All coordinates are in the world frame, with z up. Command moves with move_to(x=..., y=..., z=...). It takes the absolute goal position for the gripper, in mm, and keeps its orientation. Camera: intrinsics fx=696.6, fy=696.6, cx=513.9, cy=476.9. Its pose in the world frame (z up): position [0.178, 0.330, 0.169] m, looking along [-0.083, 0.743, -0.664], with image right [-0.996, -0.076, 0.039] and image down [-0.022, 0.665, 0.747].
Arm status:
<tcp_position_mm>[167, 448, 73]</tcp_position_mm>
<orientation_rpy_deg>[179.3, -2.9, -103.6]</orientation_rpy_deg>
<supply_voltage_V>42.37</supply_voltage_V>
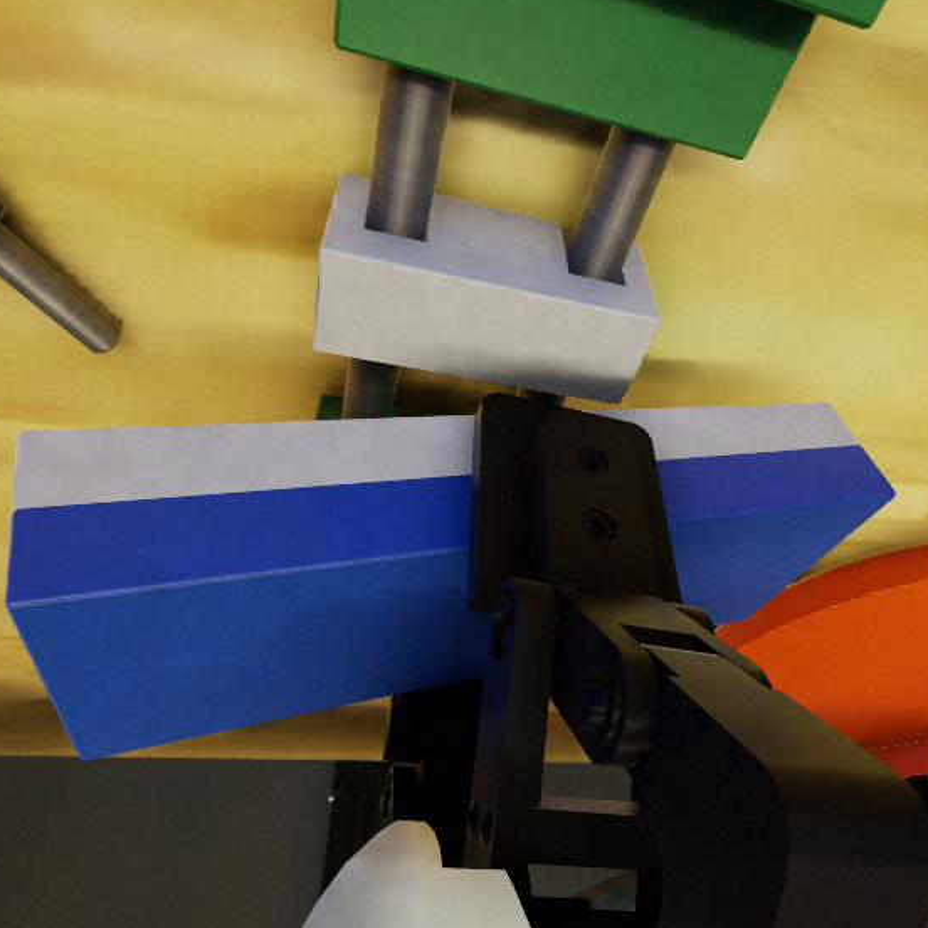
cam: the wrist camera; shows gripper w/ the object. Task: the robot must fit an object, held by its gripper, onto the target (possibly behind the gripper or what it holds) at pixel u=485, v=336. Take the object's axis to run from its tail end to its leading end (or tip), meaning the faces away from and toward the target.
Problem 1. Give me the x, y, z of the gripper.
[167, 448, 73]
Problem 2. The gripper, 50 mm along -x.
move_to(x=117, y=448, z=73)
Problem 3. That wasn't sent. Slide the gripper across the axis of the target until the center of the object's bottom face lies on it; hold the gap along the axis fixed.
move_to(x=168, y=430, z=73)
